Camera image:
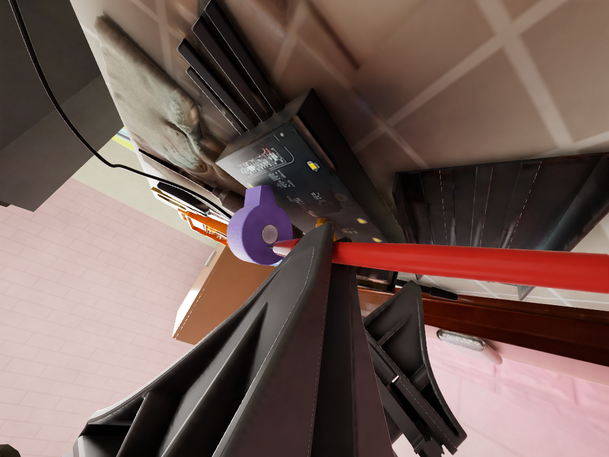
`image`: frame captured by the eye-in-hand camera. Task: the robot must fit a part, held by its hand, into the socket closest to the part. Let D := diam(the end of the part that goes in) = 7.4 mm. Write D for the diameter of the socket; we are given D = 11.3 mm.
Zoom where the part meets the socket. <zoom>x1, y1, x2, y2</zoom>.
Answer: <zoom>230, 200, 330, 300</zoom>
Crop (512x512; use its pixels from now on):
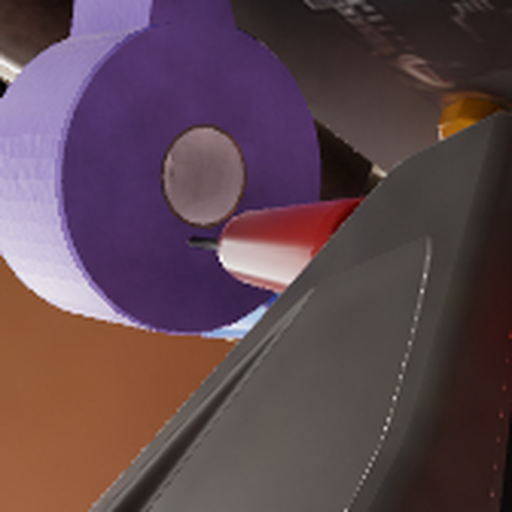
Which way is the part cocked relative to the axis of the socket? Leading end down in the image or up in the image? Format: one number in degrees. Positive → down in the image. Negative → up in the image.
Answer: 1
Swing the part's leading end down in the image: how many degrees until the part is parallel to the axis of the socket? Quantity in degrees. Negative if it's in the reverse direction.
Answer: -1
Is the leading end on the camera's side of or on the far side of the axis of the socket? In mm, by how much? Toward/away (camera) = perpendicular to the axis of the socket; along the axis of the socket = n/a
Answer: camera's side, 3 mm
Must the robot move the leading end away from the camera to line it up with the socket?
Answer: yes
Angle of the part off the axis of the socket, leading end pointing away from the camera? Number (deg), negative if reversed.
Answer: 8
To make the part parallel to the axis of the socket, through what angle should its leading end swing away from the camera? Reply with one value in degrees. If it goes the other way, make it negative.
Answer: -8
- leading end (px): [188, 241]
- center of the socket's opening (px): [204, 176]
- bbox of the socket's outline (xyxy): [163, 128, 243, 224]
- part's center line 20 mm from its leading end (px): [278, 248]
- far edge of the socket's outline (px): [243, 179]
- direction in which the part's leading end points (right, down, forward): [-0.60, 0.04, 0.80]
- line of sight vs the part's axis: 26°
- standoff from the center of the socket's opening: 2 mm
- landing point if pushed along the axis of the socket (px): [179, 240]
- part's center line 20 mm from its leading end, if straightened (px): [302, 254]
